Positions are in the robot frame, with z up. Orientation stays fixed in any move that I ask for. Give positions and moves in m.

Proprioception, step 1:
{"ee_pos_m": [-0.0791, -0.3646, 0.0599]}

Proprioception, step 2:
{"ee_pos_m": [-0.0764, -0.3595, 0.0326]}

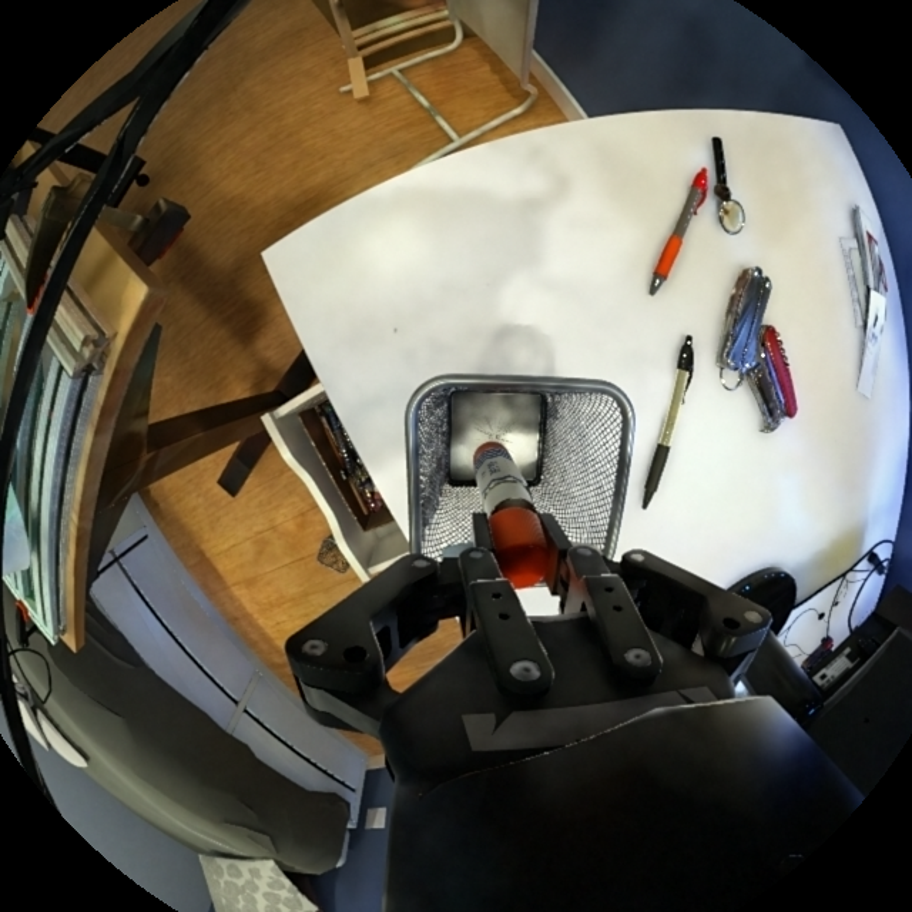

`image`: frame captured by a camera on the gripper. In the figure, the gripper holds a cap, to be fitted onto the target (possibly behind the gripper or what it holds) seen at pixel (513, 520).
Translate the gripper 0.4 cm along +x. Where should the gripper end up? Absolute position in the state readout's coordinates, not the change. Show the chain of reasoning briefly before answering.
Now at [-0.0764, -0.3595, 0.0326]
Move by [0.0040, 0.0000, 0.0000]
x: -0.0764 + 0.0040 = -0.0724
y: -0.3595 + 0.0000 = -0.3595
z: 0.0326 + 0.0000 = 0.0326
Final answer: [-0.0724, -0.3595, 0.0326]
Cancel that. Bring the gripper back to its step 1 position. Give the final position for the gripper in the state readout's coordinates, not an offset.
[-0.0791, -0.3646, 0.0599]
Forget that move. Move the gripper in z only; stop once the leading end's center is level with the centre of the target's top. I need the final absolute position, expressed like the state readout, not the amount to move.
[-0.0764, -0.3595, 0.0285]
